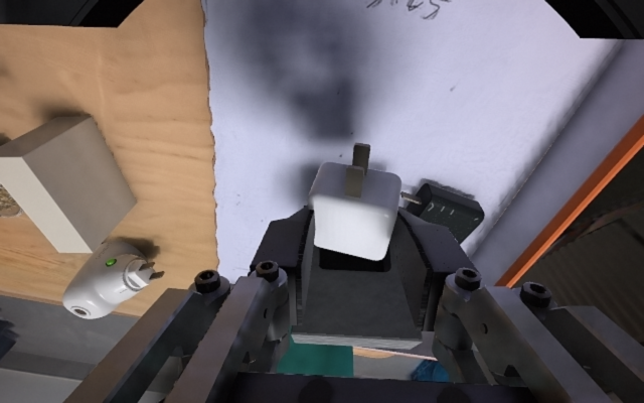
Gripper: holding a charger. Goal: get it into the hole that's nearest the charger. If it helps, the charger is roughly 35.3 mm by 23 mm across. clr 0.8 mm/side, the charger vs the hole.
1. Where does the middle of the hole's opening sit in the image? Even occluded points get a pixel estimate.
[354, 248]

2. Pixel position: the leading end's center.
[350, 236]

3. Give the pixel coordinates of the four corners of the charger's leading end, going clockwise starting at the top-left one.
[325, 212], [386, 225], [379, 263], [313, 247]

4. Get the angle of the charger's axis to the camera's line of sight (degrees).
33 deg

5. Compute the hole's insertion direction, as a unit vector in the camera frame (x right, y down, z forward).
[0.00, 0.56, 0.83]

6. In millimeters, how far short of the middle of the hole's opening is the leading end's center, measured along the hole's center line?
12.4 mm

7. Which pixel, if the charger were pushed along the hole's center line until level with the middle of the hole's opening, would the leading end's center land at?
[348, 247]

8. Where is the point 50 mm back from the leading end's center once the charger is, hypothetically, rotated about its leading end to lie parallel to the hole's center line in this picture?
[362, 170]

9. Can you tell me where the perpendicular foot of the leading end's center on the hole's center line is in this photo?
[356, 237]

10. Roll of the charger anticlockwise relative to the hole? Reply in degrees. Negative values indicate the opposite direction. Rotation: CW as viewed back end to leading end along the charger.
-13

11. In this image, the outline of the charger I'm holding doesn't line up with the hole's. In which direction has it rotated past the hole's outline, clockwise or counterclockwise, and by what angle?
Clockwise, 13°.

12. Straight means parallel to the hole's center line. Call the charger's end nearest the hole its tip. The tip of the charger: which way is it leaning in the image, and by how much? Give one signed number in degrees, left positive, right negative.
-2°

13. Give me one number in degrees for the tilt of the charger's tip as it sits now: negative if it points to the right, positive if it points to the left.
-2°

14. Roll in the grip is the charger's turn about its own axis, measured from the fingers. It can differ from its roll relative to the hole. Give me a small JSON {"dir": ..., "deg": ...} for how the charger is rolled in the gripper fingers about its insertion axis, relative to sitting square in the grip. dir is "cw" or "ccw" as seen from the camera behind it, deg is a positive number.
{"dir": "cw", "deg": 13}

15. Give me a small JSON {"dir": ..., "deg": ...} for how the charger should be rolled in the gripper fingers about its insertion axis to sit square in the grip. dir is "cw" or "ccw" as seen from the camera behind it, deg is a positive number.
{"dir": "ccw", "deg": 13}
